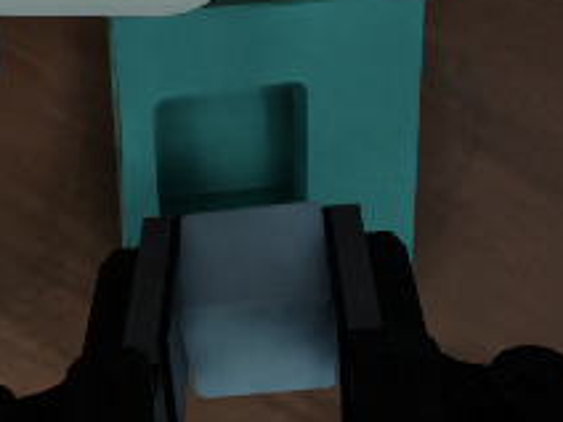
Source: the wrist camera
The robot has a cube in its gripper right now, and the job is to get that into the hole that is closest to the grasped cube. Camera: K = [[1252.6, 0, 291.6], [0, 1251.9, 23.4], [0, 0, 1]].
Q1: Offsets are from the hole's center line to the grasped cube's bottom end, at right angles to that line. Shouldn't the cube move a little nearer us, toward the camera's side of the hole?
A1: Yes
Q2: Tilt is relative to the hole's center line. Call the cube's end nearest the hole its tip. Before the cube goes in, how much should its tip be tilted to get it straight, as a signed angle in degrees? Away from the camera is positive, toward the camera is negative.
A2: +13.1°
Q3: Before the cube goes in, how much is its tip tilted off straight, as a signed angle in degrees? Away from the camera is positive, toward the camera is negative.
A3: -13.1°
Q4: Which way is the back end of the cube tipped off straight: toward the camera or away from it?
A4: The back end is tipped away from the camera.
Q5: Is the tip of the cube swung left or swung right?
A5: It's swung right.
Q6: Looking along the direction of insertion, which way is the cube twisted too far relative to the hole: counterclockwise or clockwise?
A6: counterclockwise
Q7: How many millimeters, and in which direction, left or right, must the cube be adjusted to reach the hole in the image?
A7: 1 mm, right
